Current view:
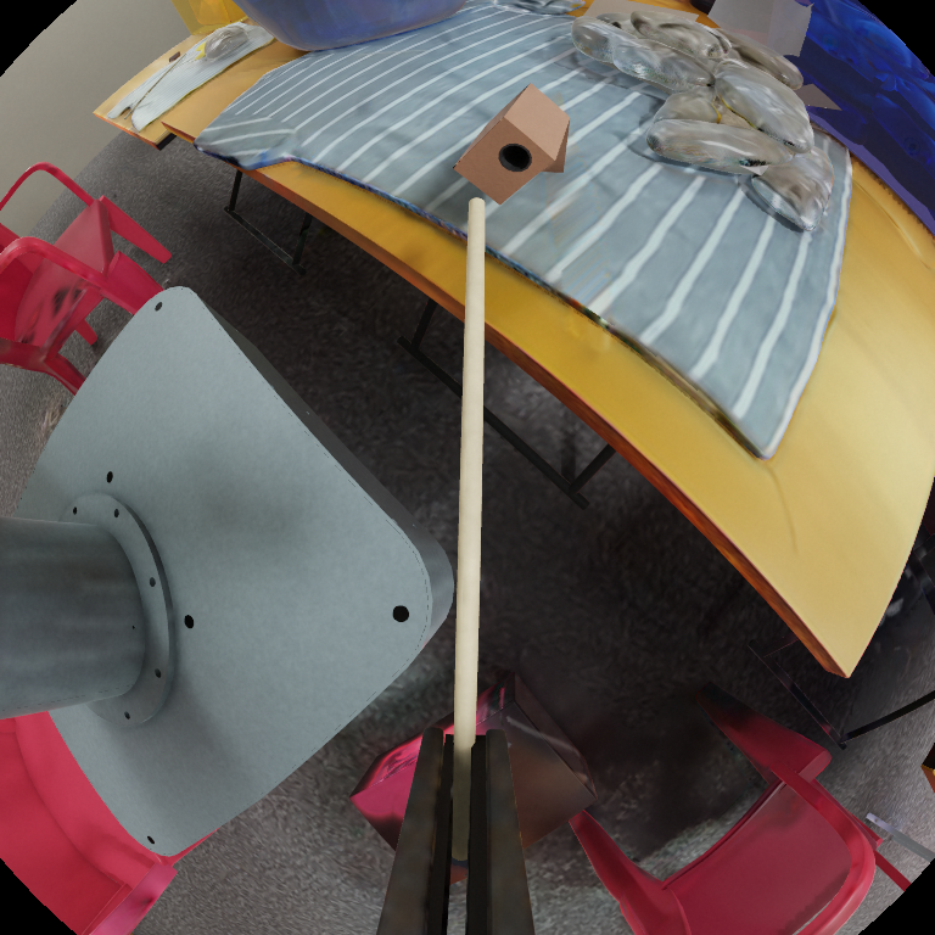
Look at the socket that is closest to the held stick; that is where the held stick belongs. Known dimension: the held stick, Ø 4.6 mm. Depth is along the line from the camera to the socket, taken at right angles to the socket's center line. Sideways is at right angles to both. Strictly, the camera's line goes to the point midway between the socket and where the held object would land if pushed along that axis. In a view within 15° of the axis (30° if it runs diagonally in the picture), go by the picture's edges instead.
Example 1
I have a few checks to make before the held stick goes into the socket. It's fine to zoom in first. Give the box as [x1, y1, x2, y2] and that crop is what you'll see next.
[390, 120, 580, 310]
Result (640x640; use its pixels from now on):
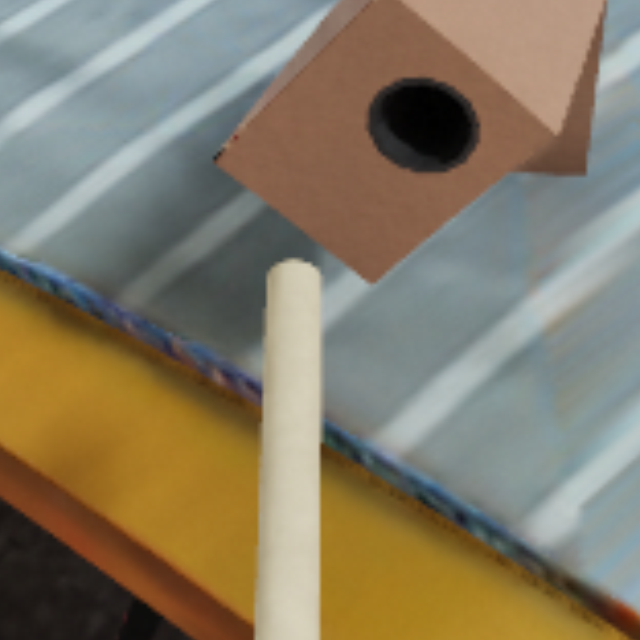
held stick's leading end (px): x=294, y=271
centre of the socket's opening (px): x=422, y=126
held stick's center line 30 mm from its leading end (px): x=289, y=539
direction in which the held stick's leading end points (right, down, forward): [0.02, -0.98, 0.20]
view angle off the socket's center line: 26°
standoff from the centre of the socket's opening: 1.9 cm
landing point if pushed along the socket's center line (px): x=346, y=180
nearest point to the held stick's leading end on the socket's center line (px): x=377, y=212
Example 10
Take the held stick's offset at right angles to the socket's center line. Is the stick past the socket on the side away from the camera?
Yes
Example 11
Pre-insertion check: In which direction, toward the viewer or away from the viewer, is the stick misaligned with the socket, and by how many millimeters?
Away from the viewer, 9 mm
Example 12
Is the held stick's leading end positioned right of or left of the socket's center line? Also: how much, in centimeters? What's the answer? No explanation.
left, 0.4 cm
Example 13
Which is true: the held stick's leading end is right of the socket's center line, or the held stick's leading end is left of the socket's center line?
left
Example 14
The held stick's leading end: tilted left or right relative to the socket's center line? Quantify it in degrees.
left, 17°
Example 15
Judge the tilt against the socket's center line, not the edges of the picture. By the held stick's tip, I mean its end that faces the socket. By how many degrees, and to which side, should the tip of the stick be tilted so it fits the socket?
17° to the right
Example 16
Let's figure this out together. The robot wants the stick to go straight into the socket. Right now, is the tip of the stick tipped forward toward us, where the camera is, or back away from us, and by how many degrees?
Forward toward us, 5 degrees.
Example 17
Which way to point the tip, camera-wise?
Away from the camera.
